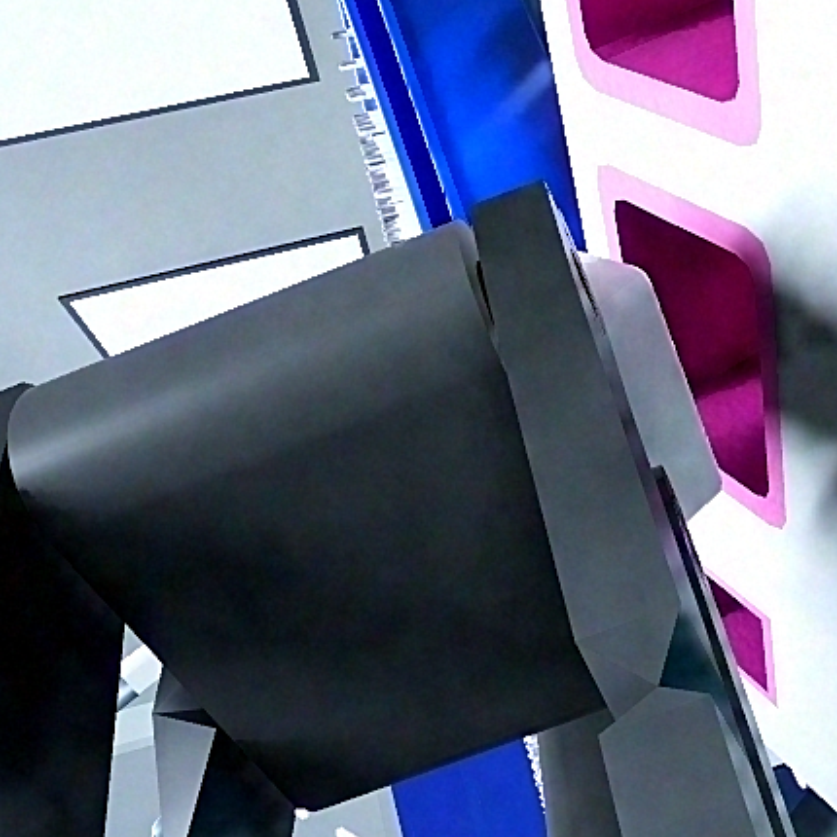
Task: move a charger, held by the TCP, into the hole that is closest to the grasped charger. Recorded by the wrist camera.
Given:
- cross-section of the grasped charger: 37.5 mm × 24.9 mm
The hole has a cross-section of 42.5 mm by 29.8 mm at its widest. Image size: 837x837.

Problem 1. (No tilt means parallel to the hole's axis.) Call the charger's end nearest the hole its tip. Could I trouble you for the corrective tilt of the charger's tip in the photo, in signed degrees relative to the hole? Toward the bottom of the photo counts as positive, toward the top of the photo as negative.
+8.4°
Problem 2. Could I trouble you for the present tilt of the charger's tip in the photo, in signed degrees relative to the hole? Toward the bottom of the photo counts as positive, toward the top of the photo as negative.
-8.4°
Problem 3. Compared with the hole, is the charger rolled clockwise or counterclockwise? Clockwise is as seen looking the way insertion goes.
Counterclockwise
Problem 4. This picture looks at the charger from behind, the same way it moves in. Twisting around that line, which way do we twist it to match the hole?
Clockwise.
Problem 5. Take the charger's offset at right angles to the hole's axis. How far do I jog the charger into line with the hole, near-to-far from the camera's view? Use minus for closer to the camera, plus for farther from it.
+6.8 mm
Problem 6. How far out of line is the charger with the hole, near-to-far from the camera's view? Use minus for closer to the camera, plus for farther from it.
-6.8 mm
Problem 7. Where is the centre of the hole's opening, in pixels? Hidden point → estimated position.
(692, 352)
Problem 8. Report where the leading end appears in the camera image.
(630, 364)
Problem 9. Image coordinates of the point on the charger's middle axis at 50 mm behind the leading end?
(331, 609)
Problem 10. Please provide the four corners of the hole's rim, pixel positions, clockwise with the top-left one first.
(610, 192), (752, 262), (770, 505), (647, 417)
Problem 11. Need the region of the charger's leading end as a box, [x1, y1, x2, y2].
[527, 233, 731, 493]
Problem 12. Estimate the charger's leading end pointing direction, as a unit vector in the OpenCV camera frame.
[0.71, -0.59, 0.39]
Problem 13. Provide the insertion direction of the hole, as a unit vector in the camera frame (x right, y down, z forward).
[0.79, -0.47, 0.39]
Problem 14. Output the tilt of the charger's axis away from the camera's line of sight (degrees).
64.7 degrees
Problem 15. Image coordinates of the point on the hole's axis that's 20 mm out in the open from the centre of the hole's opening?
(583, 416)
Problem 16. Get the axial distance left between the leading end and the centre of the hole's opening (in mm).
12.9 mm
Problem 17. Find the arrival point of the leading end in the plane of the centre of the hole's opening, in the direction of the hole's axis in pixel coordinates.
(702, 323)
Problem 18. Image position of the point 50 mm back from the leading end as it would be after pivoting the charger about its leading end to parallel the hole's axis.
(295, 558)
